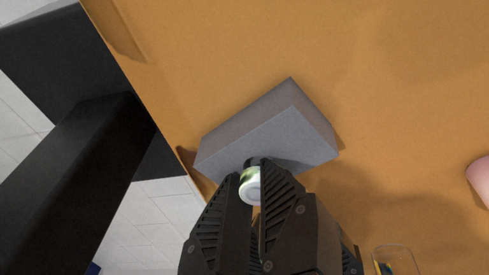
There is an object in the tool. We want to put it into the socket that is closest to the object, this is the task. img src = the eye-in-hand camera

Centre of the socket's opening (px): (260, 168)
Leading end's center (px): (257, 177)
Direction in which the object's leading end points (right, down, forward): [0.07, -0.59, 0.80]
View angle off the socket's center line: 49°
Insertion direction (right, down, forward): [0.08, -0.68, 0.73]
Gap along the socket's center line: 2.9 mm
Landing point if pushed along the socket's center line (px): (257, 174)
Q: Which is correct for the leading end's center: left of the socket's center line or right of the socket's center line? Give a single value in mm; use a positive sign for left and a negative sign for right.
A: 1.9
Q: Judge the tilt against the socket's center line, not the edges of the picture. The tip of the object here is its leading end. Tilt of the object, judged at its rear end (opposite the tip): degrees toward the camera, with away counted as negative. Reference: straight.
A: 6°
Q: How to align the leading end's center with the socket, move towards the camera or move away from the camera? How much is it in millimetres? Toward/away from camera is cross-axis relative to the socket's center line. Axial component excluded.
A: Towards, 6.4 mm
